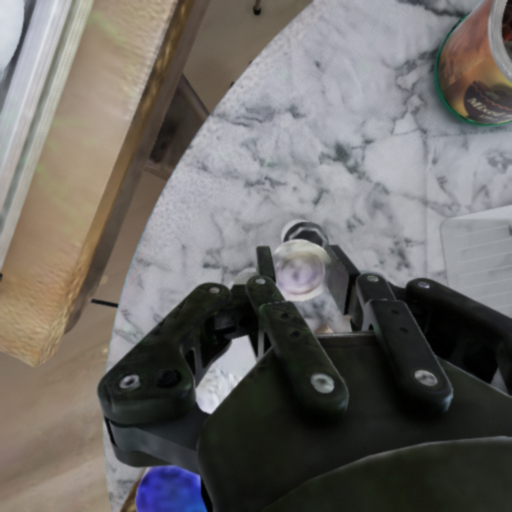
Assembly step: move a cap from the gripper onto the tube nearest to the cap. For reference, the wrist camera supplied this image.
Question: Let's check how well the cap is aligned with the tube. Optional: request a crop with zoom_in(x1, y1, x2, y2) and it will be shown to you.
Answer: zoom_in(240, 200, 360, 320)
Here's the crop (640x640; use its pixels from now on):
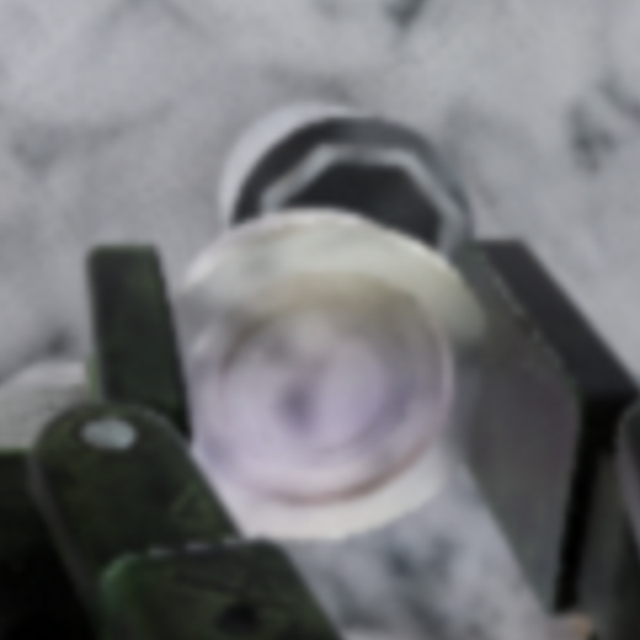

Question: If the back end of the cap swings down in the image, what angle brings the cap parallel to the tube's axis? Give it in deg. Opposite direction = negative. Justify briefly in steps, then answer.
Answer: Leading end at (300,332)
10 mm back along its center line: (314,378)
If it were straight, that would be at (306,347)
The difference has a component of 32.1 px down in the image
At about 9.9 px/mm, that's 32.1 / 9.9 = 3.2 mm
Its back end leans asin(3.2 / 10) = 19° that way, so its leading end points up in the image
=> -19

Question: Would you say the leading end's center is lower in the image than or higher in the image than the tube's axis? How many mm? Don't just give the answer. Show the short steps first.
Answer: Leading end at (300,332), tube at (361,251)
Gap along the axis ≈ 8.9 mm
Pushed straight on, it lands at (295,319)
Its miss has a component of 68.6 px down in the image
Scale that way ≈ 9.0 px/mm
Offset = 68.6 / 9.0 = 7.6 mm
=> Lower, 7.6 mm
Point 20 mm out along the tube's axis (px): (381,273)
